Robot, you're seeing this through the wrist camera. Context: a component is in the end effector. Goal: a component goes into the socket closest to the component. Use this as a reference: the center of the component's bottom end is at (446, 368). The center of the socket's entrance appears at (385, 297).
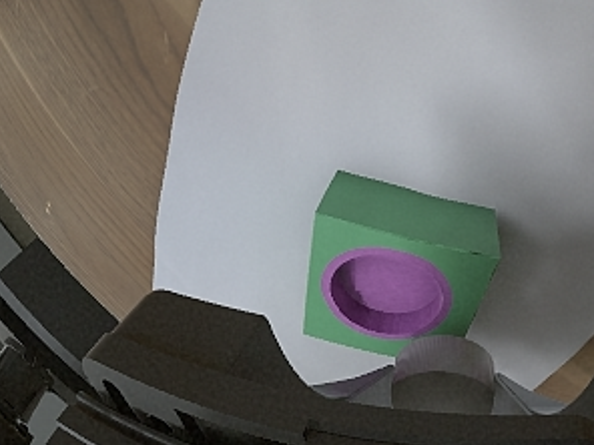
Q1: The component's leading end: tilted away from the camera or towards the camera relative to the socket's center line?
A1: away
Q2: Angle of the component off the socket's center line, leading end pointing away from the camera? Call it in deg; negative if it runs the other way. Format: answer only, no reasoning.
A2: +5
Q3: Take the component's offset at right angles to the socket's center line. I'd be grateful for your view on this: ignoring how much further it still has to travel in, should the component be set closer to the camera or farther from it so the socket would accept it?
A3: closer
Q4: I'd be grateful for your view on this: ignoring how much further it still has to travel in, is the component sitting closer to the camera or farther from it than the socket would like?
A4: farther
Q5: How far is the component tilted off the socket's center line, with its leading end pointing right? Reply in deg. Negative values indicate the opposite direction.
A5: +2
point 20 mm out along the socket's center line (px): (377, 340)
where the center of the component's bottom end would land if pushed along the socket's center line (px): (447, 349)
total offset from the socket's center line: 36 mm
